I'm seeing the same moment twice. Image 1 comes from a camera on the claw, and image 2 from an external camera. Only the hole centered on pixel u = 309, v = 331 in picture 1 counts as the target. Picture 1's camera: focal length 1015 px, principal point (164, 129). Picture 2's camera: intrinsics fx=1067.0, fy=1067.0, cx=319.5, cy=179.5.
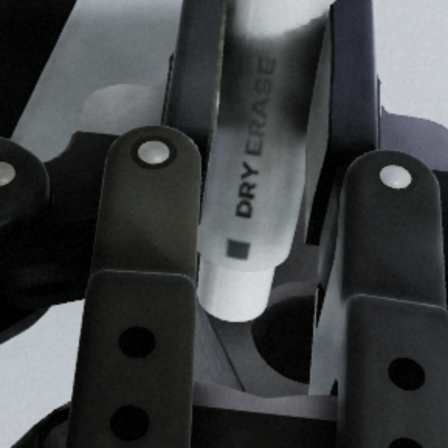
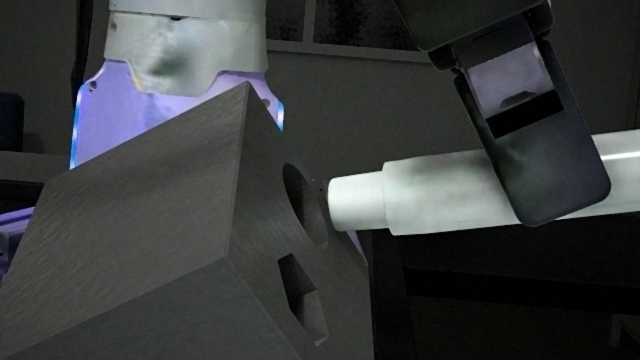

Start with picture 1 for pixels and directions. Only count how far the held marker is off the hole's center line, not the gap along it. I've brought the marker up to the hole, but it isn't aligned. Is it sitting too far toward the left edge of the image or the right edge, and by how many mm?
The left edge, 15.3 mm

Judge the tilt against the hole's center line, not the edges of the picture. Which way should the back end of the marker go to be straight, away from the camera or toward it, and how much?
Toward the camera, 17 degrees.

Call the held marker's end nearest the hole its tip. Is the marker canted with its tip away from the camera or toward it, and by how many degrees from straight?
Tip toward the camera, 17°
